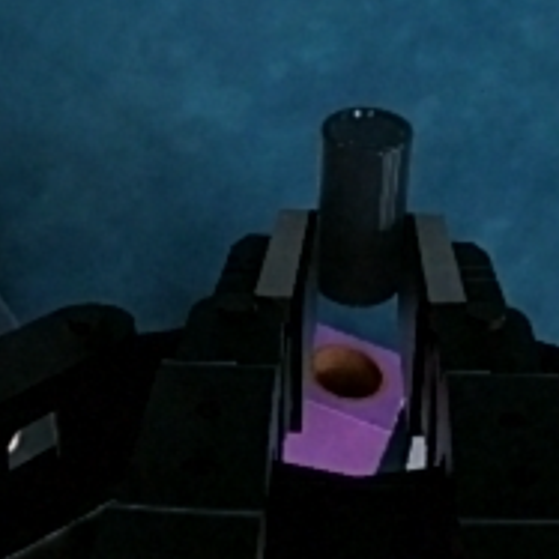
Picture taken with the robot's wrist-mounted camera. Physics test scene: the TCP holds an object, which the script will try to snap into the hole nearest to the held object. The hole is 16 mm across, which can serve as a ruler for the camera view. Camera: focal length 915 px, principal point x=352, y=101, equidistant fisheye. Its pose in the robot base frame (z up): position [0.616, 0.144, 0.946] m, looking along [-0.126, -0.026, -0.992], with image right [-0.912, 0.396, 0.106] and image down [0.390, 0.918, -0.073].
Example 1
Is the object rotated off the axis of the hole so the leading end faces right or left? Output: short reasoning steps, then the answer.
Leading end at x=357, y=280
30 mm back along its center line: x=367, y=135
If it were straight, that would be at x=402, y=138
The difference has a component of 34.5 px left
At about 6.15 px/mm, that's 34.5 / 6.15 = 5.6 mm
Its tail end leans asin(5.6 / 30) = 11° that way, so its leading end points right
Answer: right
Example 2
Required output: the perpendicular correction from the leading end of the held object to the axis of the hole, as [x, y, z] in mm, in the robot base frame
[-10.0, -2.4, -13.3]
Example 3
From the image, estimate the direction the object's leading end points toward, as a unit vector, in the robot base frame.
[0.34, 0.78, -0.52]
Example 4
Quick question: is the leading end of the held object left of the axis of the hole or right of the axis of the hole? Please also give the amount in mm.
left, 3.8 mm
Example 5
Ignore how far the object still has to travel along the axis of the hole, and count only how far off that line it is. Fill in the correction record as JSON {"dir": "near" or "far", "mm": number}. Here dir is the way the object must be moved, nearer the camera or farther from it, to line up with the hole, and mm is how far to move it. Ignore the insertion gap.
{"dir": "far", "mm": 16.4}
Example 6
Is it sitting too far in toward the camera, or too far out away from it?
Too far in toward the camera
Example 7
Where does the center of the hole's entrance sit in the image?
x=346, y=372
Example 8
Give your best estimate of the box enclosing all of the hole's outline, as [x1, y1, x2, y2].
[310, 347, 382, 398]
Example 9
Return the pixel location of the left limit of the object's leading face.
x=315, y=273
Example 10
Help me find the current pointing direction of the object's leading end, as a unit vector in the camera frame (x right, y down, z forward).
[-0.05, 0.89, 0.45]
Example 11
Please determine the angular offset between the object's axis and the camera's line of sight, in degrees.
52 degrees
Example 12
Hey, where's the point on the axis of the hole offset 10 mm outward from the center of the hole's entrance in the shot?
x=358, y=338
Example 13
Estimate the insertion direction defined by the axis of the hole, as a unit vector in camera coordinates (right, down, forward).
[-0.25, 0.87, 0.42]
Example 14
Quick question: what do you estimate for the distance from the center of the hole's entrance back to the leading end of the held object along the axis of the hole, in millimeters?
36.1 mm
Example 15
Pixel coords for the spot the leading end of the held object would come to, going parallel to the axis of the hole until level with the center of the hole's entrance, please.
x=312, y=416
